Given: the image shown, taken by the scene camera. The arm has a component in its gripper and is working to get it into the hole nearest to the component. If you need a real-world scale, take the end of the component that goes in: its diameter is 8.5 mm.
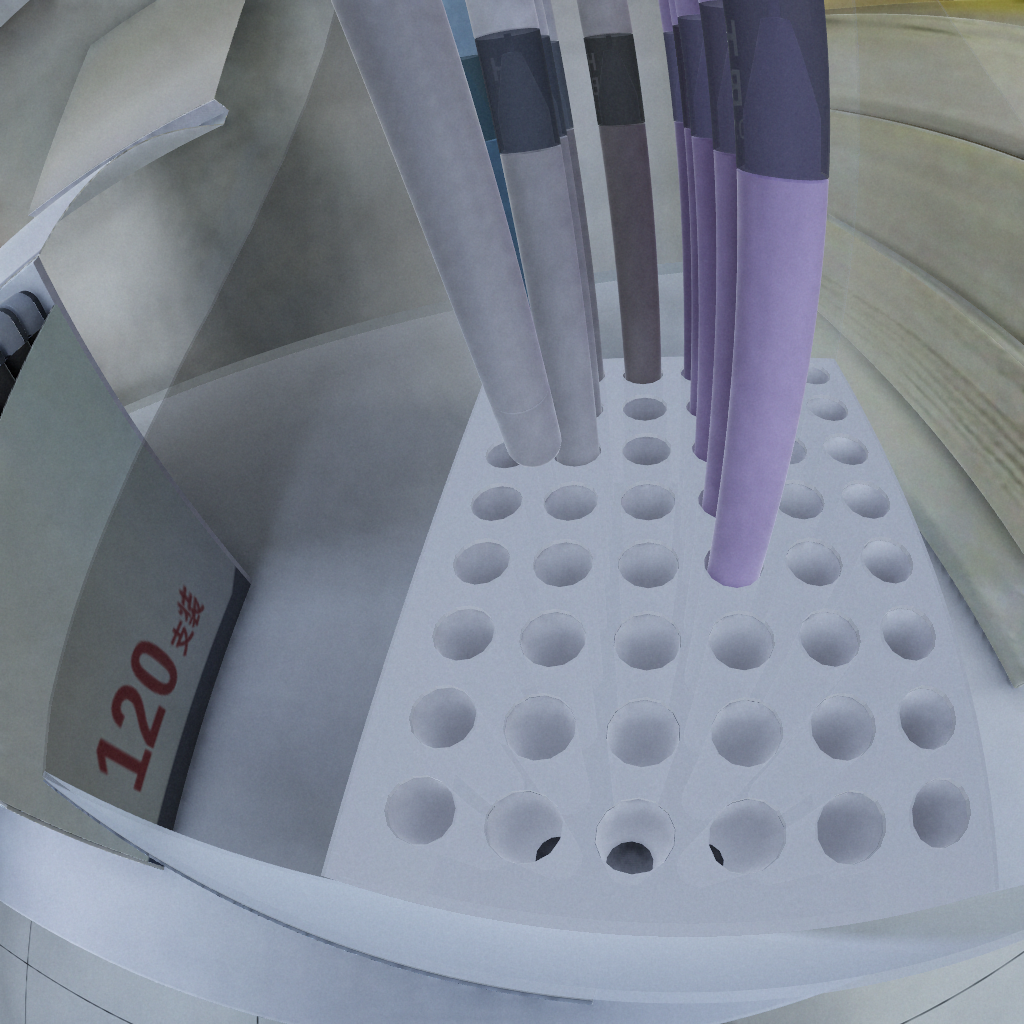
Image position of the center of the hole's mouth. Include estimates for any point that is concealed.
(570, 500)
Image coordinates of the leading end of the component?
(535, 448)
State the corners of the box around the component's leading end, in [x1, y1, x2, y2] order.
[509, 427, 562, 470]
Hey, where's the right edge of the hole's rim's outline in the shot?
(597, 495)
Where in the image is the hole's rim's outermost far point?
(566, 481)
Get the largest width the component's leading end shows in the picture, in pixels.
54
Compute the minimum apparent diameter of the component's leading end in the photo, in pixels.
42
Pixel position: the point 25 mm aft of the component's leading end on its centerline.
(497, 324)
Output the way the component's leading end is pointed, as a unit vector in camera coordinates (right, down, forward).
[0.22, 0.51, 0.83]
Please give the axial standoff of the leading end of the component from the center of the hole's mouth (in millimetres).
14
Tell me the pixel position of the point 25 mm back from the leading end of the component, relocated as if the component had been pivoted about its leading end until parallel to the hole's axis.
(504, 301)
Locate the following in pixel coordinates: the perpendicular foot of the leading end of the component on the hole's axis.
(560, 436)
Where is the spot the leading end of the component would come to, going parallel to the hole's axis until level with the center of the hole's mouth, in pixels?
(548, 511)
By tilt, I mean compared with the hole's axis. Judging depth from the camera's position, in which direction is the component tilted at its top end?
Toward the camera's position
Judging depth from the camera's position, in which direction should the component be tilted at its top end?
Away from the camera's position
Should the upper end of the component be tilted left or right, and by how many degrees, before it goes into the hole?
Right, 2.9 degrees
